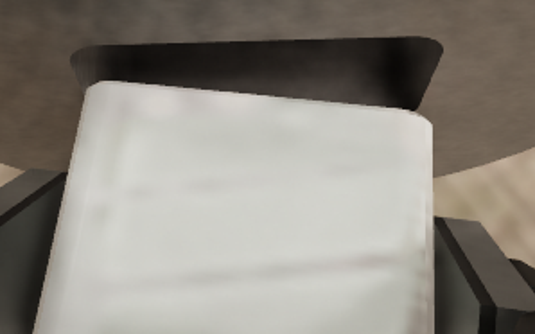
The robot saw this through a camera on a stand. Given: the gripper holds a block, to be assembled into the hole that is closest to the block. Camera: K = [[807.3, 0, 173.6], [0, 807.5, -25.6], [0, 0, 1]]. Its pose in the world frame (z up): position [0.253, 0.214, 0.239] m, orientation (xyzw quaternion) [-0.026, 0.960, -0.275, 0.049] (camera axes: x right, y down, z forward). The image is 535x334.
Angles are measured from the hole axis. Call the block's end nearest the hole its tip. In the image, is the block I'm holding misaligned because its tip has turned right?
Yes
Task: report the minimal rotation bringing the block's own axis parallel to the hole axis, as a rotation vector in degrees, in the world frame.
[1, 0, 8]
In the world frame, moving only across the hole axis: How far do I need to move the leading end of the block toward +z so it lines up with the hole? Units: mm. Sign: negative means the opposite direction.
-0.3
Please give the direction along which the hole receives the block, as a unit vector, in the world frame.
[0.07, -1.00, 0.00]
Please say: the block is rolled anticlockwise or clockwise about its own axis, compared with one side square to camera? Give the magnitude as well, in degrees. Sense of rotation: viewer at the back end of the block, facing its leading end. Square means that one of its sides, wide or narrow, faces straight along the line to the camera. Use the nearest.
anticlockwise, 3.4°
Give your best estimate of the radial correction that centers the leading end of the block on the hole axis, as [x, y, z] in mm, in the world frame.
[0.0, 0.0, -0.3]
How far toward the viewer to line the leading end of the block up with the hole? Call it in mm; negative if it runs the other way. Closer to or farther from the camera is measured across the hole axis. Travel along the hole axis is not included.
-0.3
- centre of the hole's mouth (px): (253, 86)
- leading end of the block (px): (255, 124)
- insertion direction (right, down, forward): [0.01, -0.85, 0.53]
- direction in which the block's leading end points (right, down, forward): [0.15, -0.85, 0.50]
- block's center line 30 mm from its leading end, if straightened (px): (264, 325)
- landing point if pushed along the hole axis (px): (253, 85)
